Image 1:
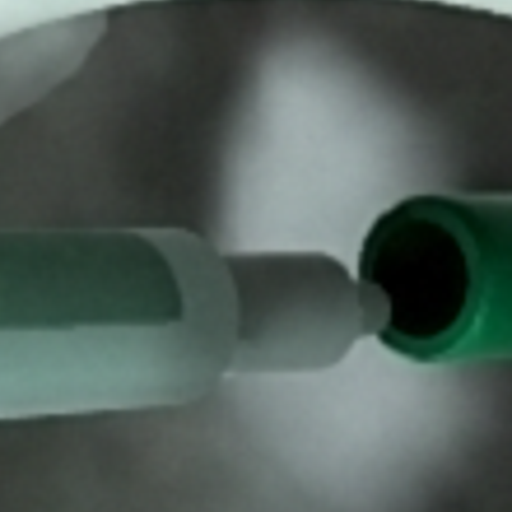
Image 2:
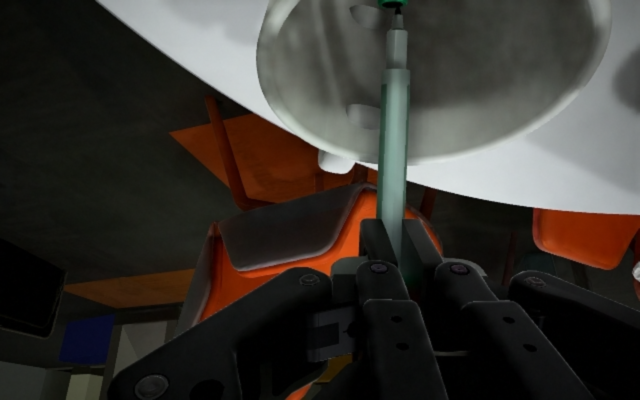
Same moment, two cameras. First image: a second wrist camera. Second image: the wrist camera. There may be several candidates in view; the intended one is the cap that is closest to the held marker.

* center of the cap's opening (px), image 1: (420, 279)
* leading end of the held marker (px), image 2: (398, 6)
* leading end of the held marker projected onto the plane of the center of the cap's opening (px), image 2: (398, 4)
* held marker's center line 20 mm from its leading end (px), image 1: (187, 315)
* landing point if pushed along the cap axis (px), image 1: (406, 307)
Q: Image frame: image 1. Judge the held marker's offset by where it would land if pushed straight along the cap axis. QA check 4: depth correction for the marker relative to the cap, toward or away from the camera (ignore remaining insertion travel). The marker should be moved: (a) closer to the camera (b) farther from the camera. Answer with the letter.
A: a
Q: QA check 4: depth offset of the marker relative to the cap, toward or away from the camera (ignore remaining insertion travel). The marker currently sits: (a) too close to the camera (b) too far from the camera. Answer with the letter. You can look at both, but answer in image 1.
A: b
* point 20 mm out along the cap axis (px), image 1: (209, 287)
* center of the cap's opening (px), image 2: (392, 4)
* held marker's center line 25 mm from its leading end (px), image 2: (395, 81)
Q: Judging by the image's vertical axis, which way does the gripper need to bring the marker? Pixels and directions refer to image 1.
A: Up
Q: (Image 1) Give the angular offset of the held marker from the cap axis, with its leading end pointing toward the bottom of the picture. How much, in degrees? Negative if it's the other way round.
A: 1
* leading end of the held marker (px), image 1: (399, 307)
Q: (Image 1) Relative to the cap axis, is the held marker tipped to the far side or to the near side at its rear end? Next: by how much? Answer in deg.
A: 0°
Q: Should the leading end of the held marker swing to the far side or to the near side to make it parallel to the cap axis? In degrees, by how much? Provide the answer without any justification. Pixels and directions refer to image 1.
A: 0°
